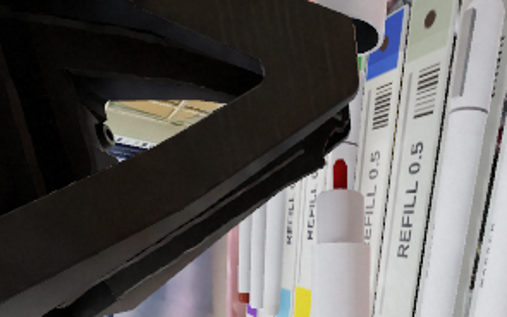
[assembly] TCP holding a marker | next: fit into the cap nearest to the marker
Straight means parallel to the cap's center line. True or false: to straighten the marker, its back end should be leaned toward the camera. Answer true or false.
false
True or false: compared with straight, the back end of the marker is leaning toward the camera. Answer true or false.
true
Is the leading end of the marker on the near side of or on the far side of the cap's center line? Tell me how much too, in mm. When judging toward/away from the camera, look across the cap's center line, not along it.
6.1 mm to the far side
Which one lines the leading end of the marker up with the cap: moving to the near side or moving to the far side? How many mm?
6.1 mm to the near side
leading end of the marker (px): [340, 158]
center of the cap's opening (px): [348, 37]
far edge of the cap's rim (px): [346, 54]
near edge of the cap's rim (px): [349, 17]
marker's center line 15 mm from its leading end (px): [340, 232]
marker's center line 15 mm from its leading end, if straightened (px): [334, 232]
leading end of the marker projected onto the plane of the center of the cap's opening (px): [347, 55]
